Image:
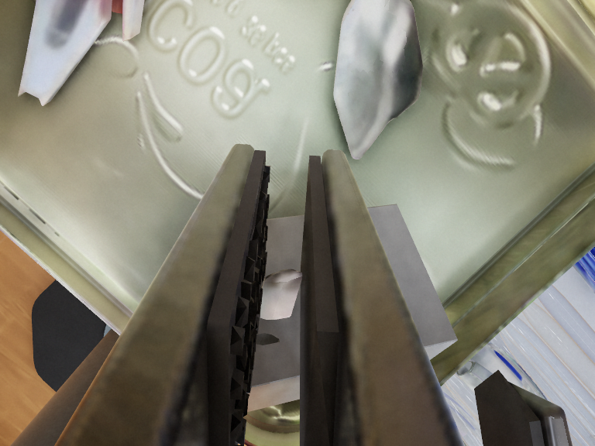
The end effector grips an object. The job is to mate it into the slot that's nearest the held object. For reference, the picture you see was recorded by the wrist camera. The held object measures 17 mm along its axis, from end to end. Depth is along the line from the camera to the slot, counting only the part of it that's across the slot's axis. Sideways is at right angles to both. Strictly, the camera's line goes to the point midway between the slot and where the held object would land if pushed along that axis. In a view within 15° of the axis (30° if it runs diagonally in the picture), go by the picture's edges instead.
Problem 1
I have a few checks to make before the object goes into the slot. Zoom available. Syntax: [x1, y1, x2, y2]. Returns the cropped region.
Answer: [140, 210, 360, 430]
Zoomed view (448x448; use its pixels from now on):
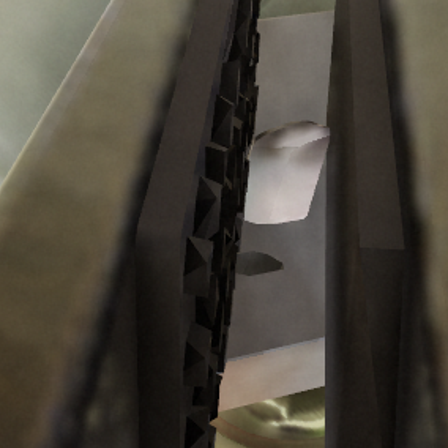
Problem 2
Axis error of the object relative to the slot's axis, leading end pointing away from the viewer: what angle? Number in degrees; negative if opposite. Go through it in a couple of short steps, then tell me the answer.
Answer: If it were straight, the object would be seen about 24° from end-on
It's seen about 29° from end-on
Its rear end leans 29 - 24 = 5° away from the viewer, so its leading end points toward the viewer
Answer: -5
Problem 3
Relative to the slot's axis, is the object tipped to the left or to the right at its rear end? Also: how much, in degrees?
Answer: Left, 3°
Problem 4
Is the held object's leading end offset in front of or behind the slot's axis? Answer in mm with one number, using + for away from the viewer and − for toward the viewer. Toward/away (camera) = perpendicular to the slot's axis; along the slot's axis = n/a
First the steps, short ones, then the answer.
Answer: Leading end at [268, 219], slot at [250, 263]
Gap along the axis ≈ 30.2 mm
Pushed straight in, it lands at [229, 310]
Its miss has a component of 51.7 px toward the viewer
Scale that way ≈ 7.72 px/mm
Offset = 51.7 / 7.72 = 6.7 mm
Answer: -6.7
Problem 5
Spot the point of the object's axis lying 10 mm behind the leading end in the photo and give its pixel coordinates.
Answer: [284, 167]
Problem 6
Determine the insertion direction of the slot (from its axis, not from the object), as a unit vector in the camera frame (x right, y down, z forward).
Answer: [-0.20, 0.54, 0.82]
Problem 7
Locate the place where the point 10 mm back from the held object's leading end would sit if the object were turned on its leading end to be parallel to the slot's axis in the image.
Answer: [286, 177]
